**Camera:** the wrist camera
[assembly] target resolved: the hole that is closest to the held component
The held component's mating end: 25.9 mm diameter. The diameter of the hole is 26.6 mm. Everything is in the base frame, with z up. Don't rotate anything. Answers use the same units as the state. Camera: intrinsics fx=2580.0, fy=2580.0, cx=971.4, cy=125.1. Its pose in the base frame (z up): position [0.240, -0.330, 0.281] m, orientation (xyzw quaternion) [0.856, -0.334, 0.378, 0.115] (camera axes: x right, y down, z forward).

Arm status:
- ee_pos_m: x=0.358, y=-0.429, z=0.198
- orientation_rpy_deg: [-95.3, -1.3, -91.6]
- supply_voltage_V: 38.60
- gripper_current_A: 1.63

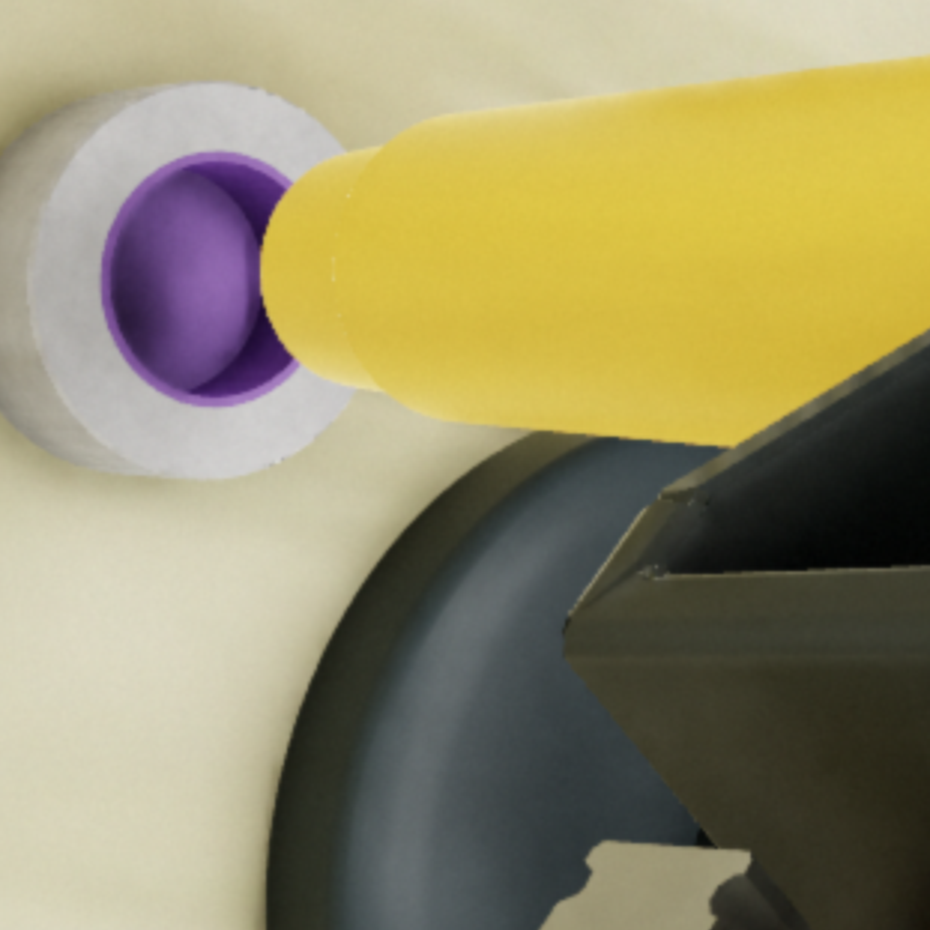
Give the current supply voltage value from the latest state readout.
38.60 V
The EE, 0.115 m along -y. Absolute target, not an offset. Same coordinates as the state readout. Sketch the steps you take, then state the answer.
Now at x=0.358, y=-0.429, z=0.198
Move by x=0.000, y=-0.115, z=0.000
x: 0.358 + 0.000 = 0.358
y: -0.429 - 0.115 = -0.544
z: 0.198 + 0.000 = 0.198
Answer: x=0.358, y=-0.544, z=0.198
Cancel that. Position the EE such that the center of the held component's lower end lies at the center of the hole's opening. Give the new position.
x=0.360, y=-0.431, z=0.165
